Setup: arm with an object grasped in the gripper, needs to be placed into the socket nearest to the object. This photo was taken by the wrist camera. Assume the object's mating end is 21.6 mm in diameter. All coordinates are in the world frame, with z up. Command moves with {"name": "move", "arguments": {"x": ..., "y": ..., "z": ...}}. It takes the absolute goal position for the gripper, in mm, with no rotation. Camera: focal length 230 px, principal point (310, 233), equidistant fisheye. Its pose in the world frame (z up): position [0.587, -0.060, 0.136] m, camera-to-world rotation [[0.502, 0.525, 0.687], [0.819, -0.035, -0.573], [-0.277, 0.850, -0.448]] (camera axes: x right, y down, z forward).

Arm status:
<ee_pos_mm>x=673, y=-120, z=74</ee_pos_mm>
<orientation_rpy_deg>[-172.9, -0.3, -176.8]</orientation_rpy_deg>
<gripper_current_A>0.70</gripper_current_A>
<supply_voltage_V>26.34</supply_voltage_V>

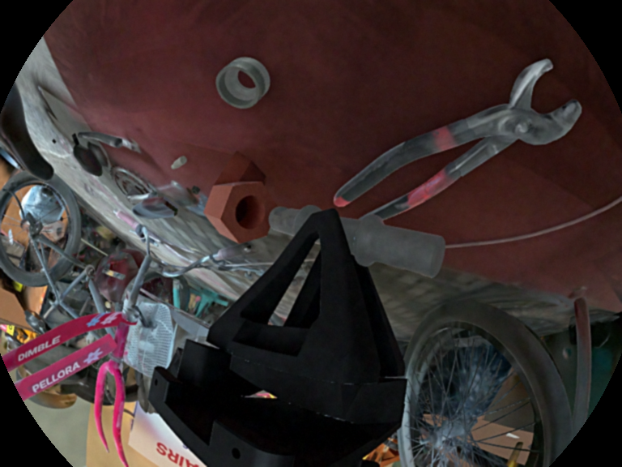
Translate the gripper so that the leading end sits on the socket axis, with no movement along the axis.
{"name": "move", "arguments": {"x": 664, "y": -122, "z": 78}}
